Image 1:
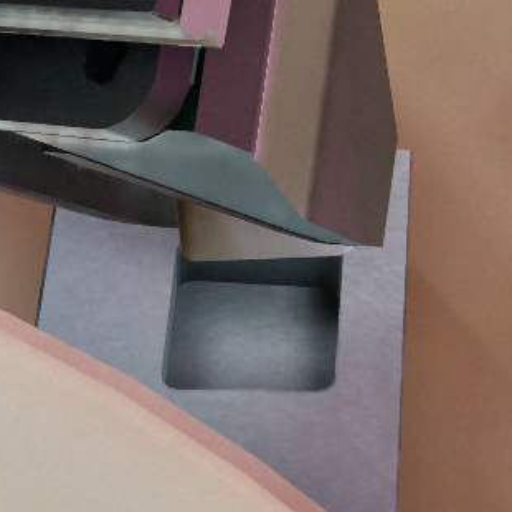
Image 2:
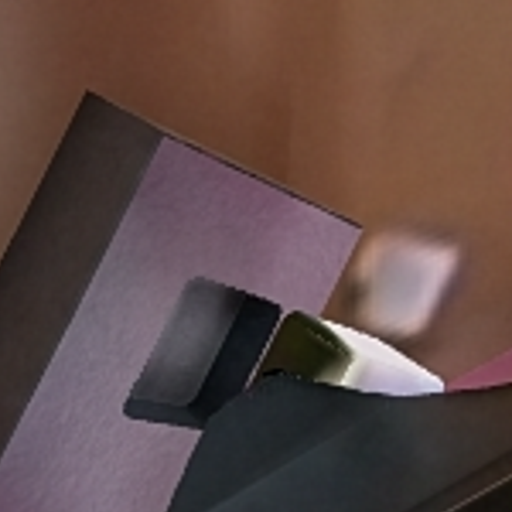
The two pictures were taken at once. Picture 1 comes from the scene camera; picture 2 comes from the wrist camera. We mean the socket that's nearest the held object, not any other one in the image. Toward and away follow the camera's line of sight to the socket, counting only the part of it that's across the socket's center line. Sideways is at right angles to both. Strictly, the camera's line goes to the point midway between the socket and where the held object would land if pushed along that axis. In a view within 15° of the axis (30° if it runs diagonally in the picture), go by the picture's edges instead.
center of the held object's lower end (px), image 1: [272, 186]
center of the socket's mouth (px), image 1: [253, 314]
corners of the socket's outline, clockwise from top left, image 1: [177, 231], [343, 244], [334, 401], [159, 386]
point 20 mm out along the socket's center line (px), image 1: [258, 208]
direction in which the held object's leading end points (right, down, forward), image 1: [0.12, 0.66, 0.74]
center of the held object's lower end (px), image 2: [302, 396]
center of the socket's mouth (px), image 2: [205, 359]
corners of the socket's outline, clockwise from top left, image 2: [192, 270], [286, 306], [218, 441], [119, 414]
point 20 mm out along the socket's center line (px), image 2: [285, 419]
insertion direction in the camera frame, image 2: [-0.61, -0.31, 0.73]
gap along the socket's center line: 19.6 mm
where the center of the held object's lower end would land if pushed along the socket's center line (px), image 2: [222, 339]
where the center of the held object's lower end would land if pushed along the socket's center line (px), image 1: [267, 290]

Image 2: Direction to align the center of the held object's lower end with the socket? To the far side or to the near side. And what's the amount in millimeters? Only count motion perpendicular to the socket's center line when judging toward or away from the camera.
near side, 0.5 mm

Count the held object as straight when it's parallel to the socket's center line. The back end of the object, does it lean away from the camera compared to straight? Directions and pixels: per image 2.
No

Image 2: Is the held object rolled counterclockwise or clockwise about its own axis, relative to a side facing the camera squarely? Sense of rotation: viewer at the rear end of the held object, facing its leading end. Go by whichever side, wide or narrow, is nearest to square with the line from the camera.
counterclockwise
